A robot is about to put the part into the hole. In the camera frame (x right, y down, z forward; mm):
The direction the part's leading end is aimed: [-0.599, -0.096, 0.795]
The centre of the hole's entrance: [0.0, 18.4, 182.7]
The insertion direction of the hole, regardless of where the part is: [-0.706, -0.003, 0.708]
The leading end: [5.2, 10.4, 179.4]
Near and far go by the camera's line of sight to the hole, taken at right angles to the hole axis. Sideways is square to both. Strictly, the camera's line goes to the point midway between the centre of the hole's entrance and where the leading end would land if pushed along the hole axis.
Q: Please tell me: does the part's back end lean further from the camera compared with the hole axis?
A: no
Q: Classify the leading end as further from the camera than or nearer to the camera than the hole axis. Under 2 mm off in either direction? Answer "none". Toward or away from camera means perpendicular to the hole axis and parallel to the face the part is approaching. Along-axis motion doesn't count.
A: none
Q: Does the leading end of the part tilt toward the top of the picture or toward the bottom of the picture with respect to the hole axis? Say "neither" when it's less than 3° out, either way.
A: up
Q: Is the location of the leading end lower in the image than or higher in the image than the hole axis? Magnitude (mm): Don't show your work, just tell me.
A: 8.1 mm higher
